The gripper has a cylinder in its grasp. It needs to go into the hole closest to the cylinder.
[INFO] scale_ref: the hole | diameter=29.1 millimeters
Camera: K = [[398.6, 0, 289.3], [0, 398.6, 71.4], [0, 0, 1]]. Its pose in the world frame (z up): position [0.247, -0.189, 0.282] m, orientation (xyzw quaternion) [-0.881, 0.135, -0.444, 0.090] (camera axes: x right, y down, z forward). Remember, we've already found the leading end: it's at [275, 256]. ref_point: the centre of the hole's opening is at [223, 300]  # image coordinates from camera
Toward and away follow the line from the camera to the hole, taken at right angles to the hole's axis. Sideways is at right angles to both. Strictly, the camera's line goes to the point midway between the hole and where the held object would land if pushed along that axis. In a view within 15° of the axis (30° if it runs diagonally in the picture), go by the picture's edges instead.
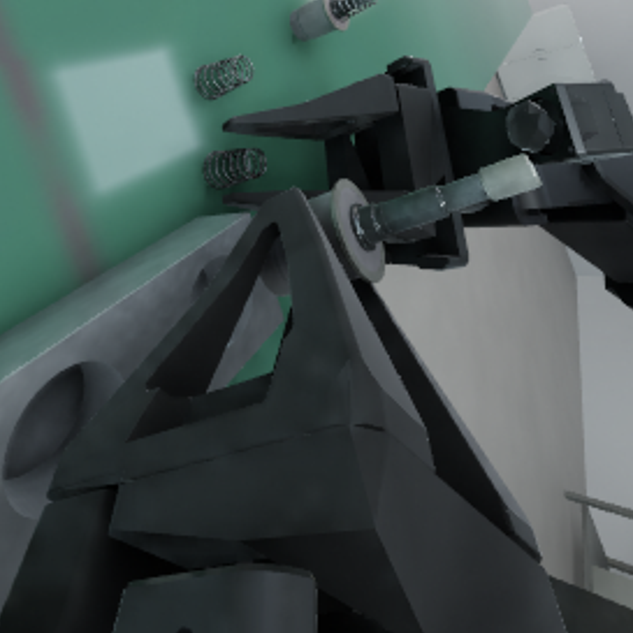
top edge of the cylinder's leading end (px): [270, 219]
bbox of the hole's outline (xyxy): [189, 254, 252, 350]
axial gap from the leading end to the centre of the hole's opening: 23.4 mm
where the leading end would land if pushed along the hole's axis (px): [229, 256]
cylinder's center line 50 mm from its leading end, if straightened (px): [415, 255]

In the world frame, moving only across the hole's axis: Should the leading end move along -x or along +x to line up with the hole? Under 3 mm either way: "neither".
-x

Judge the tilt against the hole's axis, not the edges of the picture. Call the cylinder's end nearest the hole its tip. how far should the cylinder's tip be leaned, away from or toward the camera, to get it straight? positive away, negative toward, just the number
+7°

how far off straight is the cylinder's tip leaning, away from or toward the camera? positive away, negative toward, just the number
-7°

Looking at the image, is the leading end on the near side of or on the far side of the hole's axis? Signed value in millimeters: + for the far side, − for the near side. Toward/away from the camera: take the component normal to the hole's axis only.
0.7

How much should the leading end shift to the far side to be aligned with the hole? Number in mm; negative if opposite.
-0.7

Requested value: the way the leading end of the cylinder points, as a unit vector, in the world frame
[-0.23, -0.15, -0.96]

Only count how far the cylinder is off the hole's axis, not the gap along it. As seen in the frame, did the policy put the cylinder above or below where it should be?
Above

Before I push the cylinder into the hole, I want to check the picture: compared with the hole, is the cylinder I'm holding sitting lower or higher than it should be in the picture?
higher

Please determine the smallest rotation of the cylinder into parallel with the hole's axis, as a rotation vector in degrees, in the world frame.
[9, -13, 0]
